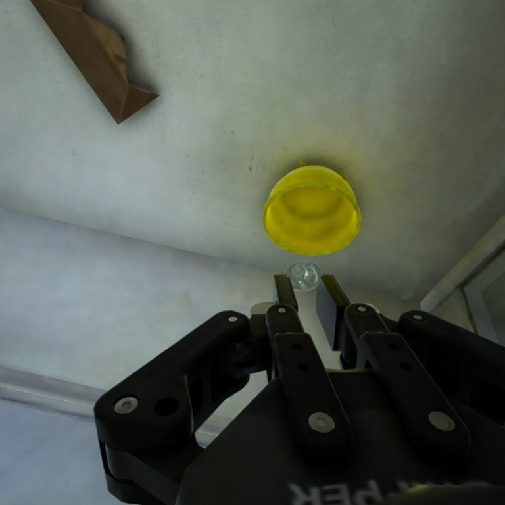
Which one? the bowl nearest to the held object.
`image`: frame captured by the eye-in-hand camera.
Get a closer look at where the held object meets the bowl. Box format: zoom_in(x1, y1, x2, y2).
zoom_in(190, 110, 380, 300)
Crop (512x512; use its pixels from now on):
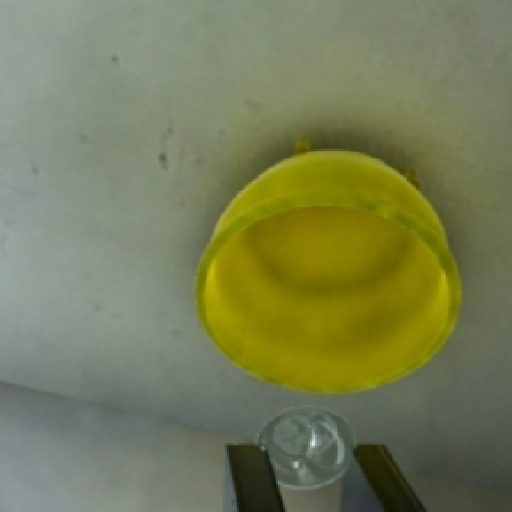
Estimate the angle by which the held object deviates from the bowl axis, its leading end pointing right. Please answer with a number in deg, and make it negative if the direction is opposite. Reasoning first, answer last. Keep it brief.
Leading end at (303, 434)
10 mm back along its center line: (310, 475)
If it were straight, that would be at (300, 475)
The difference has a component of 9.9 px right
At about 5.57 px/mm, that's 9.9 / 5.57 = 1.8 mm
Its tail end leans asin(1.8 / 10) = 10° that way, so its leading end points left
Final answer: -10
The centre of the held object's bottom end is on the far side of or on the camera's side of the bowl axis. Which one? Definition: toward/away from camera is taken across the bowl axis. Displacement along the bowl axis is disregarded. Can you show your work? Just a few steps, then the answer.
Leading end at (303, 434), bowl at (323, 306)
Gap along the axis ≈ 42.5 mm
Pushed straight in, it lands at (316, 287)
Its miss has a component of 18.5 px towards the camera
Scale that way ≈ 3.38 px/mm
Offset = 18.5 / 3.38 = 5.5 mm
Final answer: camera's side
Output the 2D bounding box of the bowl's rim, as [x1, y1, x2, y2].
[205, 206, 448, 388]
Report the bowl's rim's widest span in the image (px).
244 px
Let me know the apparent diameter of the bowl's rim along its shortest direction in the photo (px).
181 px
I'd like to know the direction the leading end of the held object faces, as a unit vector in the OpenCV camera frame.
[-0.01, -0.71, 0.71]
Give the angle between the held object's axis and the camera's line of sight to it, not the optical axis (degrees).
49°
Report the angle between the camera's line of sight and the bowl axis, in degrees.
42°
